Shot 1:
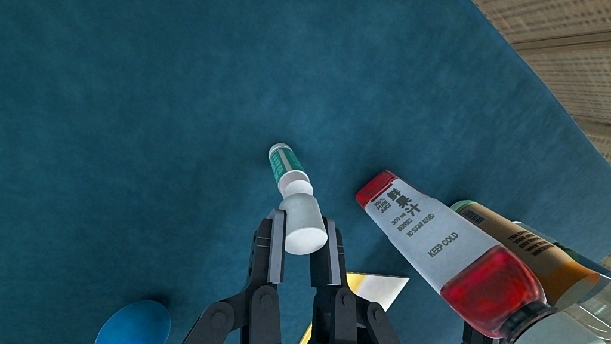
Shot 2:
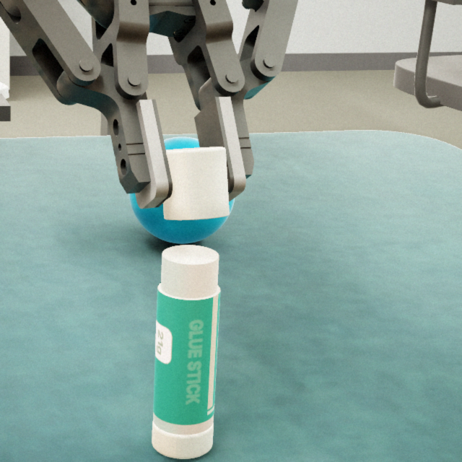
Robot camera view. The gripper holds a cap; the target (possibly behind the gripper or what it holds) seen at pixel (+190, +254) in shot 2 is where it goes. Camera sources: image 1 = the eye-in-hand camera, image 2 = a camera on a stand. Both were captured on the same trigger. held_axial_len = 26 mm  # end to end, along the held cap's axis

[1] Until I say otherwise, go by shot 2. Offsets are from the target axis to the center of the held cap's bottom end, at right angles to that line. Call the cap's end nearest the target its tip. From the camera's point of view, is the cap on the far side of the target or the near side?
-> The far side
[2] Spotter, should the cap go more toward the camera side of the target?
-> Yes
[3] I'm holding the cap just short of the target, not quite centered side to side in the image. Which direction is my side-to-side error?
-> Rightward.
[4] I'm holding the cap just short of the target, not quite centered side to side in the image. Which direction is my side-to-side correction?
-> Leftward.
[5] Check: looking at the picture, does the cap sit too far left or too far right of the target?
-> Too far right
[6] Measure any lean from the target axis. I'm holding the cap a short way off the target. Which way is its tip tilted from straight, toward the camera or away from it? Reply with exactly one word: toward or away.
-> toward
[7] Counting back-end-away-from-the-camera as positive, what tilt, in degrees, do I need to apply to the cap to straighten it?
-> -13 degrees
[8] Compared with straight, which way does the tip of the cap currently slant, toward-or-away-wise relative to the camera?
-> Toward the camera
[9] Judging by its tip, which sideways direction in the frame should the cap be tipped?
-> Left
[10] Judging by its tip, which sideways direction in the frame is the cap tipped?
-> Right
